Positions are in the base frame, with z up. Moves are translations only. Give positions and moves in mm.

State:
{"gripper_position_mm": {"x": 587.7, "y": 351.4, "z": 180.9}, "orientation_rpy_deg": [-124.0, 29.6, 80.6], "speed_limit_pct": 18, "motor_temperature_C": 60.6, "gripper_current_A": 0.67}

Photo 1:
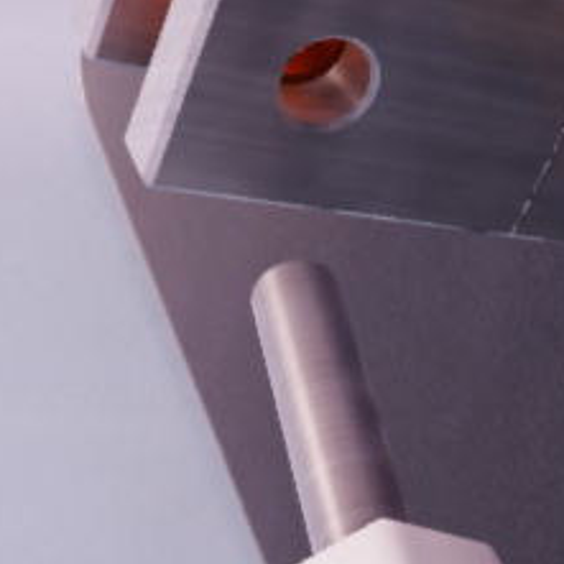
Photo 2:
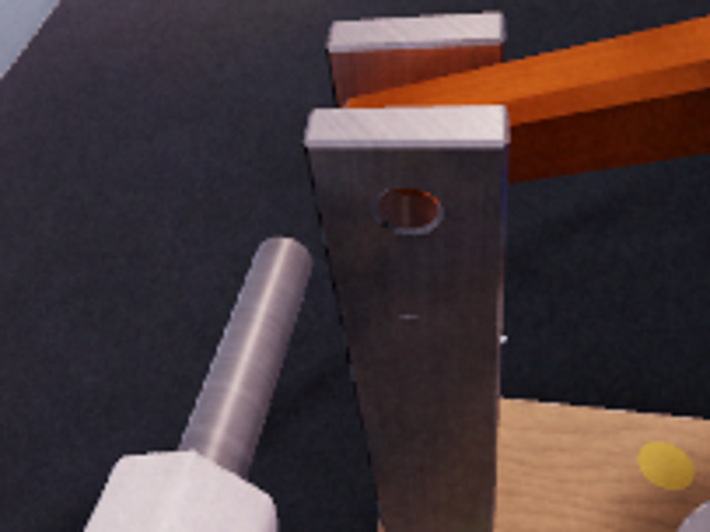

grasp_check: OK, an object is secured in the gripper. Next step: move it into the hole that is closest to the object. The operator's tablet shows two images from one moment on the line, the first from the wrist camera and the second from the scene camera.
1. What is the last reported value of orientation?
[-124.0, 29.6, 80.6]
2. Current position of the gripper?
{"x": 587.7, "y": 351.4, "z": 180.9}
